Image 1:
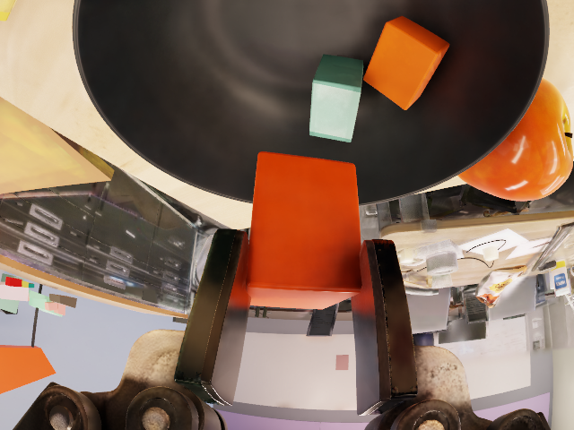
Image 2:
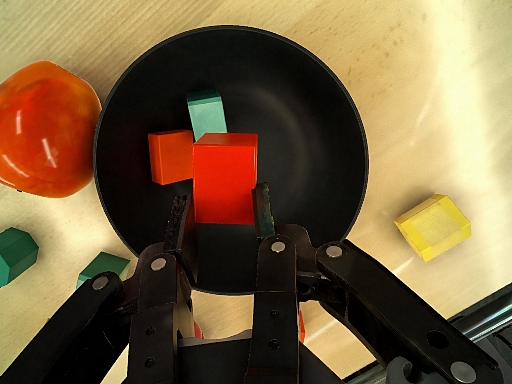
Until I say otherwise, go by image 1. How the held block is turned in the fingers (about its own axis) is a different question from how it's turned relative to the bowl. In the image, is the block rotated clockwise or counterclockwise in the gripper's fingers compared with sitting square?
clockwise
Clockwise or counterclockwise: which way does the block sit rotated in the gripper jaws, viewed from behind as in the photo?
Clockwise
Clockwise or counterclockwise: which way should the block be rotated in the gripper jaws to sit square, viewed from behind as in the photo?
Counterclockwise
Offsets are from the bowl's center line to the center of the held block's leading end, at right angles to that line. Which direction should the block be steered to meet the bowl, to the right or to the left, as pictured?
It should be steered to the right.
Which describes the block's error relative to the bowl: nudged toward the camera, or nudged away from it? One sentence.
It's nudged away from the camera.
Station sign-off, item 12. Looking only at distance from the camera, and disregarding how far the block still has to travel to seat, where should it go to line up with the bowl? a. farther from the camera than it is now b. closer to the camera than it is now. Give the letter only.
b
